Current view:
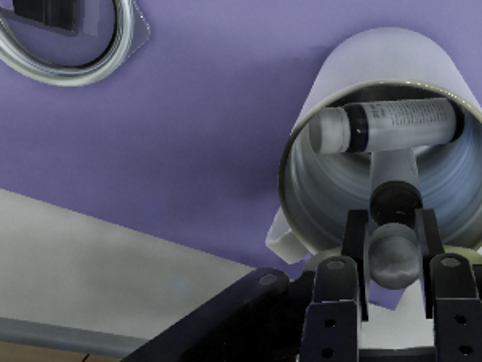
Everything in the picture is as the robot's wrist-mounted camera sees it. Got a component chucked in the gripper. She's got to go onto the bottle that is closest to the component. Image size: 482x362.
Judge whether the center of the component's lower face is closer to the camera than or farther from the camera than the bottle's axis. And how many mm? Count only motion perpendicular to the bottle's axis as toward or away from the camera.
3 mm farther
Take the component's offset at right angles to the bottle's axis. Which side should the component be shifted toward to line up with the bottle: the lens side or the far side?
the lens side
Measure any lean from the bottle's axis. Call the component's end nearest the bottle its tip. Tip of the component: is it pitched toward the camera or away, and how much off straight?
Away, 15°
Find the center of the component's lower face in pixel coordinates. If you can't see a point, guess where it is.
(394, 248)
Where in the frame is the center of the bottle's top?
(397, 222)
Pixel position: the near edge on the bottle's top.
(396, 205)
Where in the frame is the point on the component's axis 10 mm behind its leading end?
(394, 259)
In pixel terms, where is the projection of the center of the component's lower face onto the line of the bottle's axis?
(398, 242)
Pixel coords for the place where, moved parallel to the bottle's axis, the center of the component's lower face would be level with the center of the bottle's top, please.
(393, 227)
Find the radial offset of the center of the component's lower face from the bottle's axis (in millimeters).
3
